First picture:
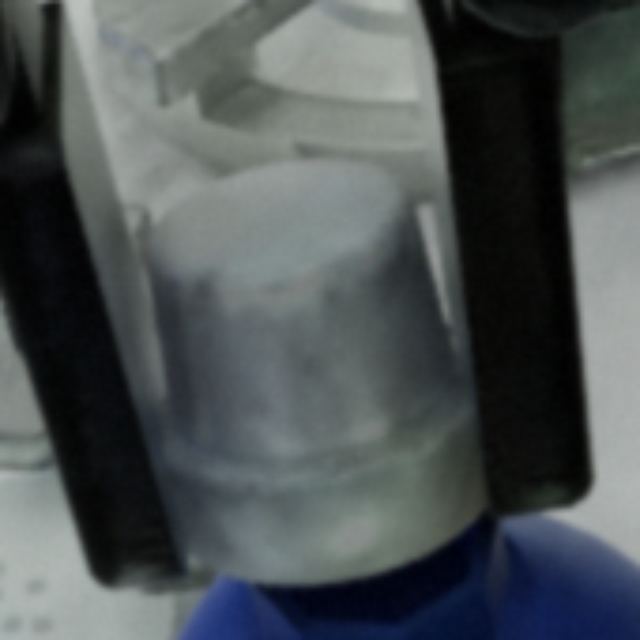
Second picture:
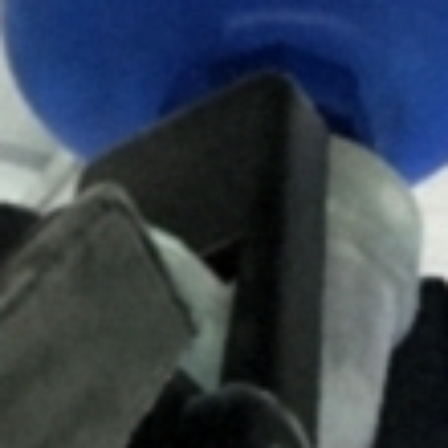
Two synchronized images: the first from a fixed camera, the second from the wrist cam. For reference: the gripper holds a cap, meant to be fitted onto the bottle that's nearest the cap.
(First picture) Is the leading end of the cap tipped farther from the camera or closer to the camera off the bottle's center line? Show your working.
If it were straight, the cap would be seen about 44° from end-on
It's seen about 58° from end-on
Its tail end leans 58 - 44 = 14° farther from the camera, so its leading end points closer to the camera
=> closer
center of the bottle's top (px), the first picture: (372, 540)
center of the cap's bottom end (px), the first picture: (336, 494)
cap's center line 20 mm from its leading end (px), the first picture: (284, 259)
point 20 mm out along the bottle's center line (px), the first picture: (331, 351)
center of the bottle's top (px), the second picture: (279, 170)
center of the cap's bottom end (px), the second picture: (289, 220)
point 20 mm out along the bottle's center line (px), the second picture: (302, 317)
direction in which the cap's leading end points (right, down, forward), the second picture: [0.05, -0.60, 0.80]
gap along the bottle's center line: 4.9 mm
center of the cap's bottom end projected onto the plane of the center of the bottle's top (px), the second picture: (283, 187)
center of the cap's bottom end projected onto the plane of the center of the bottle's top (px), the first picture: (345, 538)

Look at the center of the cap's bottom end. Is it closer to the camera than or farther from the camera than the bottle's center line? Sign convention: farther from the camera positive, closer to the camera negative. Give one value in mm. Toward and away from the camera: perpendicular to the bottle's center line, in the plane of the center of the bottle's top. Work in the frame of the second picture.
+2.0
